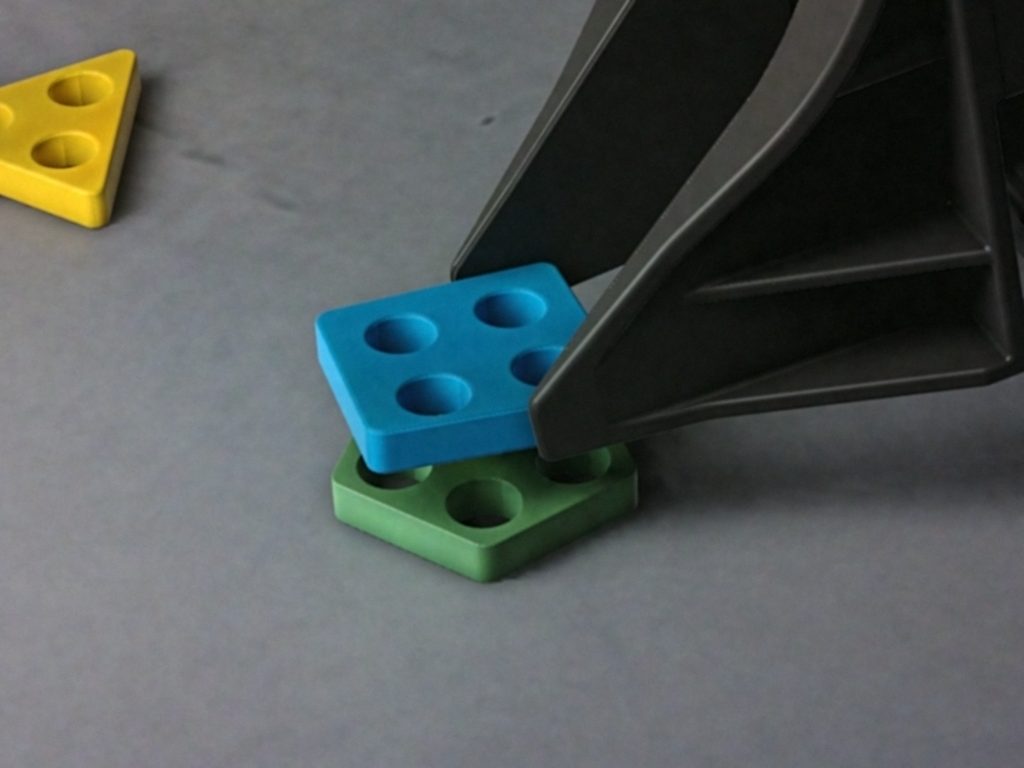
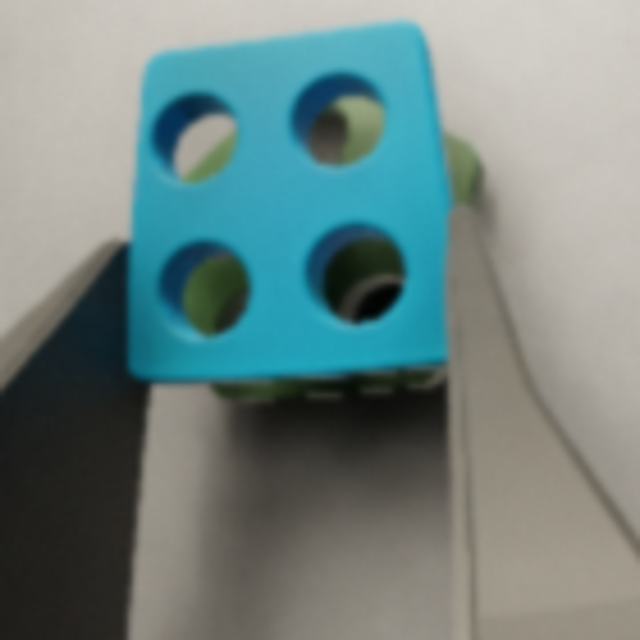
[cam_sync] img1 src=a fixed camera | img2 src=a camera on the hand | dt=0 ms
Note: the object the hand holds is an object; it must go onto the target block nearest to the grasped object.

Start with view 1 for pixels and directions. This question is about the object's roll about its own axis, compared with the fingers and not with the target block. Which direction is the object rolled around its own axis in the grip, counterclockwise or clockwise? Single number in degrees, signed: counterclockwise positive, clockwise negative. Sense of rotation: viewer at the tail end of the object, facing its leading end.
0

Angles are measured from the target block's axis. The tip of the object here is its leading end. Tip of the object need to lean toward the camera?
No

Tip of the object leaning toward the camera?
Yes

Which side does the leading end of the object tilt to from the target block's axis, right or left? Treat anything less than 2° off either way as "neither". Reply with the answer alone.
neither

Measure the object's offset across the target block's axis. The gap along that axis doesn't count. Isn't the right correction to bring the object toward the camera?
Yes

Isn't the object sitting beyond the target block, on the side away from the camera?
Yes

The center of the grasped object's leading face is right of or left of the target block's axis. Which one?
Left

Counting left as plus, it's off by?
2.0 mm
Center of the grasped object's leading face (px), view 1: [469, 390]
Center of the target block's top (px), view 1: [484, 444]
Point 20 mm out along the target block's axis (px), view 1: [479, 352]
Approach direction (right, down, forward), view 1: [0.04, 0.78, 0.62]
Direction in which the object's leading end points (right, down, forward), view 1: [0.04, 0.82, 0.56]
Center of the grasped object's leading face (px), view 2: [296, 211]
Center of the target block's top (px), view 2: [311, 239]
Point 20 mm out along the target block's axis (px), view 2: [260, 211]
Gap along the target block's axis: 11.1 mm
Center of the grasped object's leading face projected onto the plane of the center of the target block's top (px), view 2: [321, 227]
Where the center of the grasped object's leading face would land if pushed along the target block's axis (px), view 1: [472, 440]

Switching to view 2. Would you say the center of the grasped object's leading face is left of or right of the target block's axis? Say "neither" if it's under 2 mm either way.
neither

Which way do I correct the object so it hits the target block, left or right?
left
